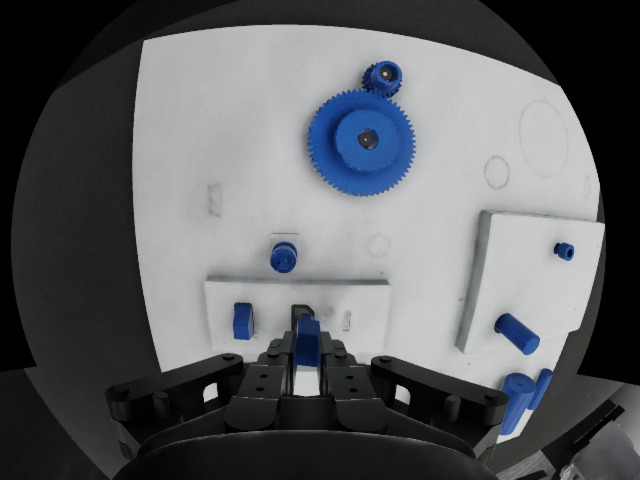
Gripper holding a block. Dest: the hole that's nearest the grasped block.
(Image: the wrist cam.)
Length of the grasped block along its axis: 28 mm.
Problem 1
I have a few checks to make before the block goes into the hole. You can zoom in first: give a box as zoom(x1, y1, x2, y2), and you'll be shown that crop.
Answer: zoom(250, 260, 350, 360)
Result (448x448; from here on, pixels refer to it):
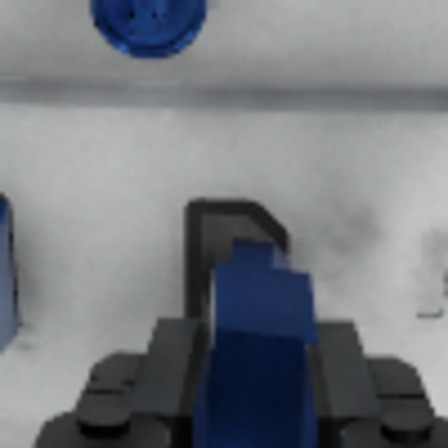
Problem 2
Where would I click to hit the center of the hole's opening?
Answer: (236, 275)
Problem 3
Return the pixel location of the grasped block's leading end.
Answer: (255, 296)
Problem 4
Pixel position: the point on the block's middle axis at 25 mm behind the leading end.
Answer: (254, 395)
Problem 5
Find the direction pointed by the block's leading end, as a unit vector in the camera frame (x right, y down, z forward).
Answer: [-0.04, -0.21, 0.98]
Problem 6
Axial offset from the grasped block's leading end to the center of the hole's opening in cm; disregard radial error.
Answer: 0.26 cm
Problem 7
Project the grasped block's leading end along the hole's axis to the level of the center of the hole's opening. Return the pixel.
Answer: (255, 286)
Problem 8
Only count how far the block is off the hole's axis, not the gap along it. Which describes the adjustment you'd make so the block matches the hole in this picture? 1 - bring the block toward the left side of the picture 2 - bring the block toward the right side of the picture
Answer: 1
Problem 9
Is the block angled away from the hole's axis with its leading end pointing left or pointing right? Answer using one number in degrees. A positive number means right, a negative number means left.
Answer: 1
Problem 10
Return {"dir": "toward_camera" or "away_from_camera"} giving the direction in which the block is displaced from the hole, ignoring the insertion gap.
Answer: {"dir": "away_from_camera"}
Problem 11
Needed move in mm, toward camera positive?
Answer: 2.0 mm
